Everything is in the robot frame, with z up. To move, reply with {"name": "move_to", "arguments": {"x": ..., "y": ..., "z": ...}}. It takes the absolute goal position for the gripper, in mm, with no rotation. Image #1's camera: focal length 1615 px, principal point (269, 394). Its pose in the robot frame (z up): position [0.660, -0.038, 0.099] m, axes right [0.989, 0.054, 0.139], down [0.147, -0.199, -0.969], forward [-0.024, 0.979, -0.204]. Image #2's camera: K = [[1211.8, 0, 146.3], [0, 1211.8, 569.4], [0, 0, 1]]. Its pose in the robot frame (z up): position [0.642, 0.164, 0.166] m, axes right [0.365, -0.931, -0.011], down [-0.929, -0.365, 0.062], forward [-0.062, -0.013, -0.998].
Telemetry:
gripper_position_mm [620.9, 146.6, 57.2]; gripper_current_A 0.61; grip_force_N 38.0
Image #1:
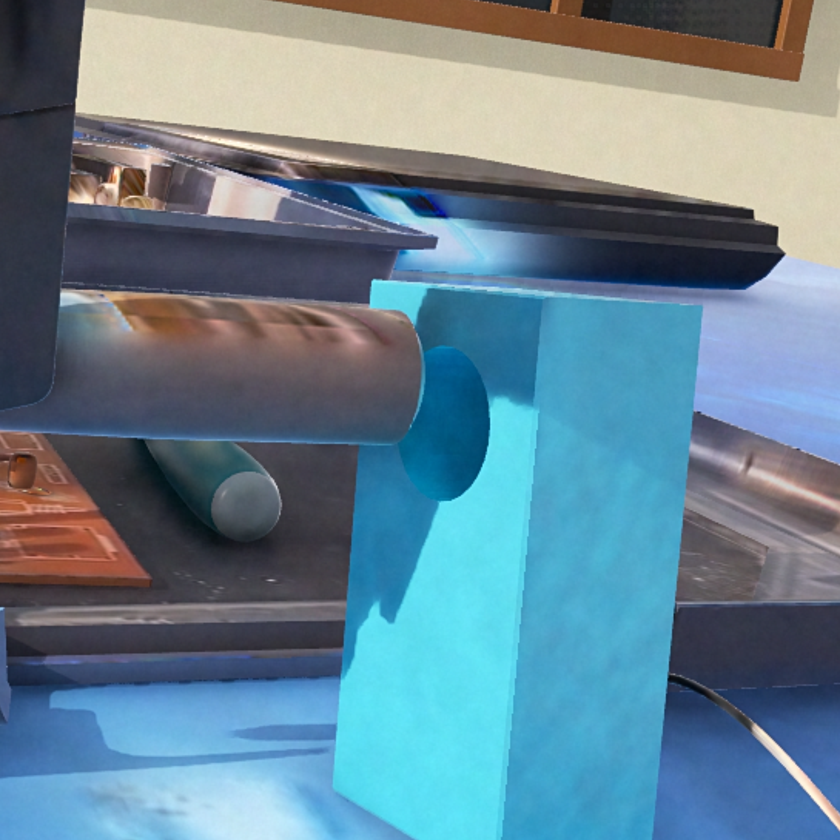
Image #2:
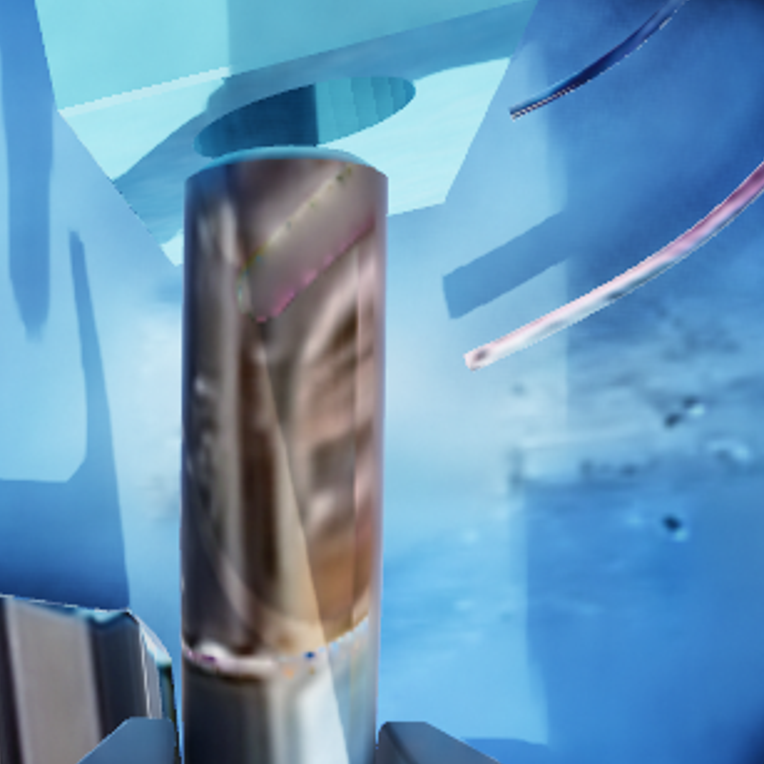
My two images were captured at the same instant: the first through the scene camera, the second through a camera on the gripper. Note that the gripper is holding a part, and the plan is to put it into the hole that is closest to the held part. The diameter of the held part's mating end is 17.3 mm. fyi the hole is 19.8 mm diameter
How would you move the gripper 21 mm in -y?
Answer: {"name": "move_to", "arguments": {"x": 620.9, "y": 125.6, "z": 57.2}}
